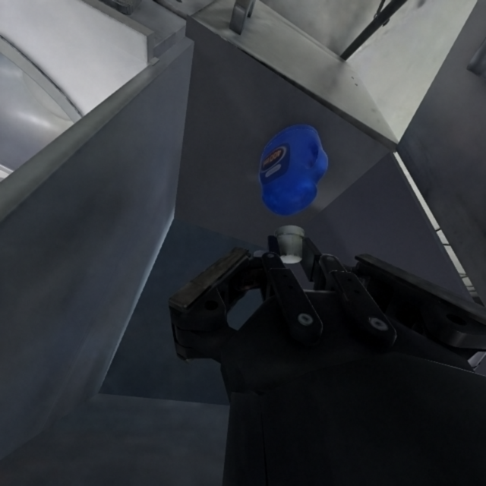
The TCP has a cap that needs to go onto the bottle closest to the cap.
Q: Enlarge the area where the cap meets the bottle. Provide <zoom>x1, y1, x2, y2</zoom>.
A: <zoom>240, 180, 340, 280</zoom>
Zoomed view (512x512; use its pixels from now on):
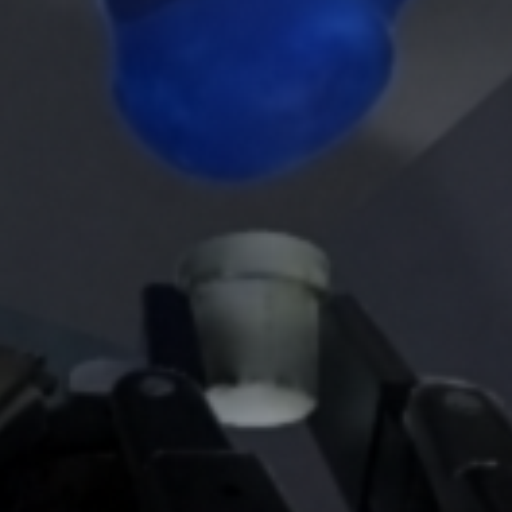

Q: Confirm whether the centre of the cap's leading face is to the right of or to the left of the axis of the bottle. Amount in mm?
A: left, 2 mm

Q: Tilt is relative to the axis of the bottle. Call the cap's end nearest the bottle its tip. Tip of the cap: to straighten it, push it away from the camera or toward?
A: Away

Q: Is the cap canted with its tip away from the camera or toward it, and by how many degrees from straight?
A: Tip toward the camera, 8°

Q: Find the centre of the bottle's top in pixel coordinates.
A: (260, 147)

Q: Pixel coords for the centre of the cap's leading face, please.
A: (250, 269)

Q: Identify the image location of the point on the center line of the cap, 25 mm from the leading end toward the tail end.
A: (253, 407)

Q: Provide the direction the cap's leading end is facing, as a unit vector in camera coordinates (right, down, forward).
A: [0.08, -0.90, 0.43]

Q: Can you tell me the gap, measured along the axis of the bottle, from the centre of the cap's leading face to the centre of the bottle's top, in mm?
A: 28 mm

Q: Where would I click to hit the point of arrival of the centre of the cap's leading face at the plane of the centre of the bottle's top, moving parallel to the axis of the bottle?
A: (247, 147)

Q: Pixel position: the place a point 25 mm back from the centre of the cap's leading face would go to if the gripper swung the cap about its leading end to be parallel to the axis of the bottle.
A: (252, 398)

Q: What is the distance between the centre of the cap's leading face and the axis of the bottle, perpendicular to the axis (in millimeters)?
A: 2 mm
